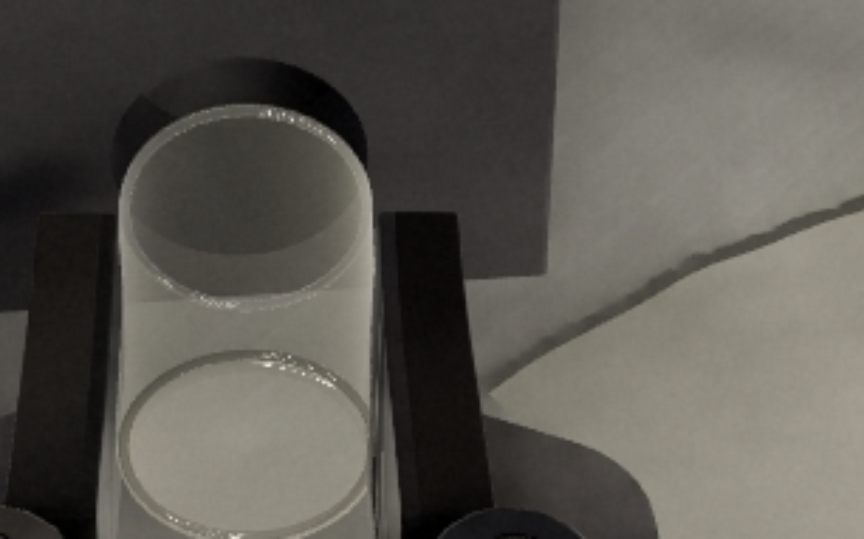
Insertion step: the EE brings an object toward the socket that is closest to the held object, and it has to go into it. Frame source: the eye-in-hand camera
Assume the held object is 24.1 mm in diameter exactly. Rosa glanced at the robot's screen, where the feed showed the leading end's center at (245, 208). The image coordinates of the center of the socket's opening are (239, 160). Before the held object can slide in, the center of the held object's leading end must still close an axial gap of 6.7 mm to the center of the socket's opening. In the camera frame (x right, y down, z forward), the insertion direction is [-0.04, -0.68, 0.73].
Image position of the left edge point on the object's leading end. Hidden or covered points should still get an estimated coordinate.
(119, 212)
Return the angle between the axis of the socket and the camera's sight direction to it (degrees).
40°
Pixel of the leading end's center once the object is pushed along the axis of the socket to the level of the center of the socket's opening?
(243, 163)
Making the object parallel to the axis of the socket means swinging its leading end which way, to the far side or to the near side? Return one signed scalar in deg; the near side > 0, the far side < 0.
5
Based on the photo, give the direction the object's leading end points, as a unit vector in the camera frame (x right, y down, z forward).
[-0.03, -0.62, 0.78]
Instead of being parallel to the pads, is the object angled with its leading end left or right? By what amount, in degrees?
0°
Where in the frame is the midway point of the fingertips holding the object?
(248, 305)
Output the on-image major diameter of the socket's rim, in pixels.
257 px
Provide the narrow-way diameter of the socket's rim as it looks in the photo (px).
197 px
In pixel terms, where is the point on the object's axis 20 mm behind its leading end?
(248, 344)
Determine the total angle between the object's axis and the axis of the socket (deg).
5°
